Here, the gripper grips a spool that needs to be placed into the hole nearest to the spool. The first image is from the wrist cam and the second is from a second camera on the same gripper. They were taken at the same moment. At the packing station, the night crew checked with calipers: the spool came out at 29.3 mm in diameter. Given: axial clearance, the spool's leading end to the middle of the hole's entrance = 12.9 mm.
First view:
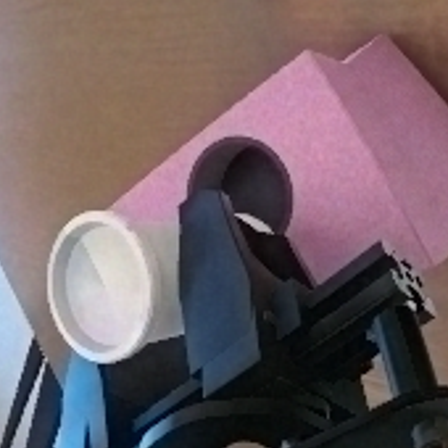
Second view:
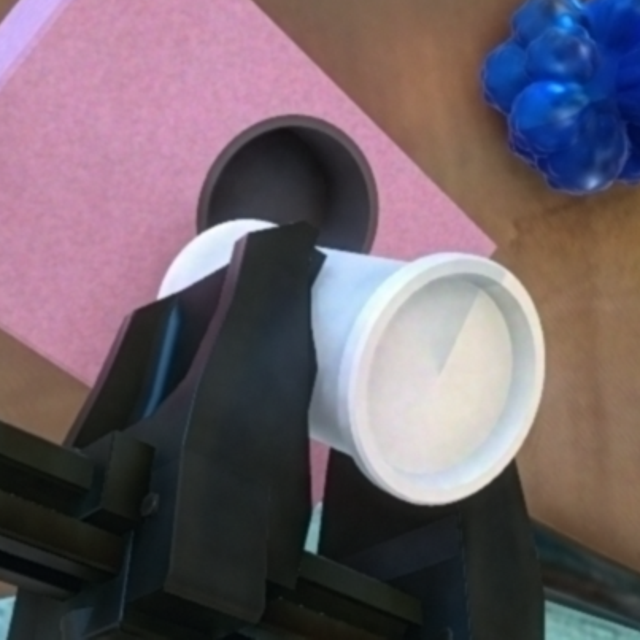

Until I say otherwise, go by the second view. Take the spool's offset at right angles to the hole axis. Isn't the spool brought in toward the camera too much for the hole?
Yes
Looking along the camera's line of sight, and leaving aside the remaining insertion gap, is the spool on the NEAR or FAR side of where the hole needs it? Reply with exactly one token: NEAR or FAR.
NEAR
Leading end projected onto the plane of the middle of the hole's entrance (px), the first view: [260, 263]
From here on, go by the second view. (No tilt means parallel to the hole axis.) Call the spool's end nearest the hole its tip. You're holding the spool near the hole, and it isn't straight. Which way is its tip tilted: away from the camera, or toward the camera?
toward
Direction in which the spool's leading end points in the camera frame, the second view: [-0.57, -0.14, 0.81]
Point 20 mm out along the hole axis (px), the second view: [352, 237]
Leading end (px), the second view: [242, 316]
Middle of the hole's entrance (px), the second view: [291, 217]
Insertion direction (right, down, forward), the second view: [-0.49, -0.21, 0.84]
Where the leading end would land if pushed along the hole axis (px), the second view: [209, 298]
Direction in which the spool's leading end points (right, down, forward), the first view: [0.58, -0.08, 0.81]
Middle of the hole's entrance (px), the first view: [237, 197]
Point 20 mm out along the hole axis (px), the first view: [195, 202]
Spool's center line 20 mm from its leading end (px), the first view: [188, 276]
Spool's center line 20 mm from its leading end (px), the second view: [314, 338]
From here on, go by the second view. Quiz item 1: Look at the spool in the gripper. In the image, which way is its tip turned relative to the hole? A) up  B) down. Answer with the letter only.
B
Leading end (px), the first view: [236, 271]
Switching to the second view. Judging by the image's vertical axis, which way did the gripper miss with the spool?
Down
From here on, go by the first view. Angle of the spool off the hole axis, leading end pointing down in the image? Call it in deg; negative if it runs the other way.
6
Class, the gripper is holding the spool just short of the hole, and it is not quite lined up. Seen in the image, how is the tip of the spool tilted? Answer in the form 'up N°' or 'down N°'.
down 6°
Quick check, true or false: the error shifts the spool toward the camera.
True
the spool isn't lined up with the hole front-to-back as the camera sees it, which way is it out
forward, toward the camera
